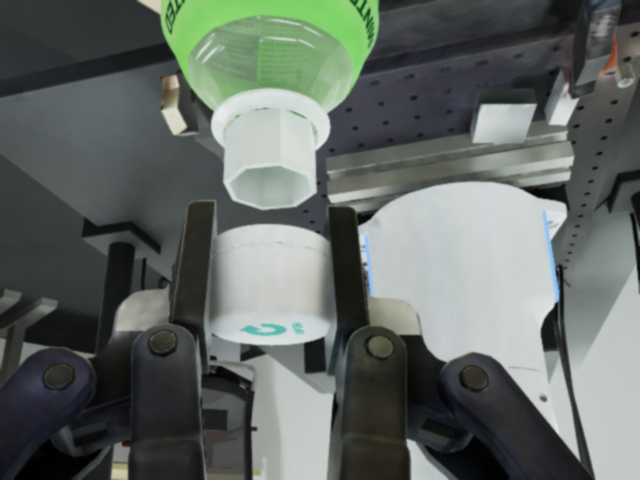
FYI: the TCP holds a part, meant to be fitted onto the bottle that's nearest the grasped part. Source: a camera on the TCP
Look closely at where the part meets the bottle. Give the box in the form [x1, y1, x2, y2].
[130, 90, 400, 360]
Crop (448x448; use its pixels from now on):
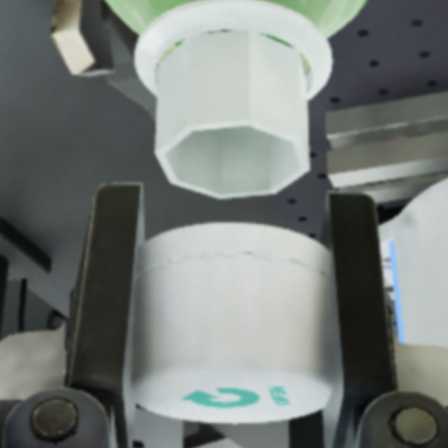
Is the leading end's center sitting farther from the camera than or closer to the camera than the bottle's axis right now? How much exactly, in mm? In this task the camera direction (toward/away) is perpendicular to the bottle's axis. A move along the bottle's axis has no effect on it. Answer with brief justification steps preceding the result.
Leading end at (234, 263), bottle at (233, 162)
Gap along the axis ≈ 18.8 mm
Pushed straight on, it lands at (234, 154)
Its miss has a component of 7.9 px closer to the camera
Scale that way ≈ 3.25 px/mm
Offset = 7.9 / 3.25 = 2.4 mm
=> Closer, 2.4 mm
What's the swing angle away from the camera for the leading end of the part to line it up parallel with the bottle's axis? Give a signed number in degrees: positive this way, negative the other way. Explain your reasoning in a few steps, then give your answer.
Leading end at (234, 263)
20 mm back along its center line: (232, 394)
If it were straight, that would be at (234, 393)
The difference has a component of 0.8 px farther from the camera
At about 2.16 px/mm, that's 0.8 / 2.16 = 0.4 mm
Its rear end leans asin(0.4 / 20) = 1° that way, so its leading end points closer to the camera
=> 1
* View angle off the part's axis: 66°
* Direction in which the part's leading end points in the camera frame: [-0.02, -0.91, 0.41]
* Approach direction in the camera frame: [-0.03, -0.90, 0.43]
